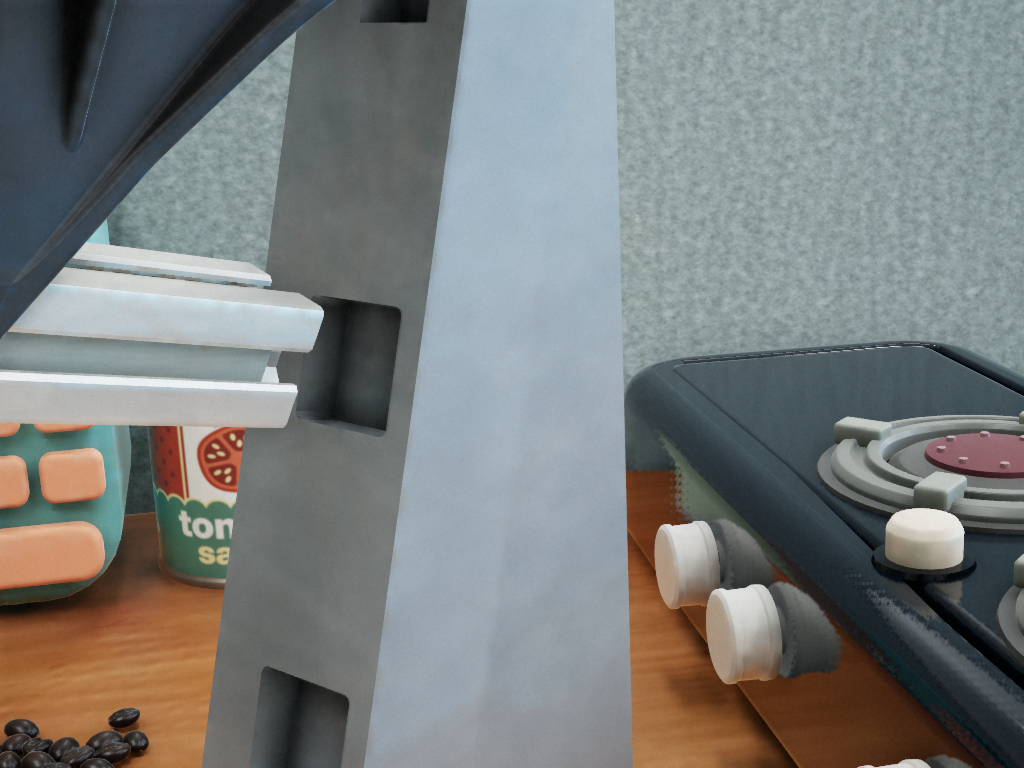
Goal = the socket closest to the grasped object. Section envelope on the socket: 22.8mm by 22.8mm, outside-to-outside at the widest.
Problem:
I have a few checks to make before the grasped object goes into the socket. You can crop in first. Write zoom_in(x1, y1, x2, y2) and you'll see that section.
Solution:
zoom_in(0, 148, 620, 768)
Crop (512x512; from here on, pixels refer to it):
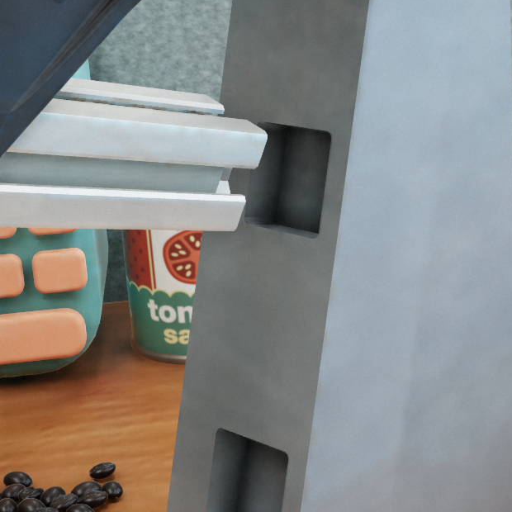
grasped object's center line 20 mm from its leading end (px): (137, 156)
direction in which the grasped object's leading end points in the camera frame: [0.62, 0.04, 0.78]
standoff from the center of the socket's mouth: 24 mm
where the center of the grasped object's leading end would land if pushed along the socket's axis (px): (304, 169)
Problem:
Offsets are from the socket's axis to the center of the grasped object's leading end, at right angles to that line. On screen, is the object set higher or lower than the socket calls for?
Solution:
higher
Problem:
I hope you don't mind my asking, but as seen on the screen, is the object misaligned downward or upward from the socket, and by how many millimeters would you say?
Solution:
Upward, 2 mm
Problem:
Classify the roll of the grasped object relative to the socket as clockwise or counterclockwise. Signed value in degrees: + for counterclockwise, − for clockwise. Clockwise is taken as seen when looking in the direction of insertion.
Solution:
-16
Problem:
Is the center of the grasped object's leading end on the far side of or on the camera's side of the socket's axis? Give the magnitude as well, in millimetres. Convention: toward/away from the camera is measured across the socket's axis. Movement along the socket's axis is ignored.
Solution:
5 mm to the camera's side
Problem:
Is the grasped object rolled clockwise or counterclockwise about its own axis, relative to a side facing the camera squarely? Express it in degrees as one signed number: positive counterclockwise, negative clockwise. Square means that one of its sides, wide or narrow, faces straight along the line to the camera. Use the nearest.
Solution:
-21
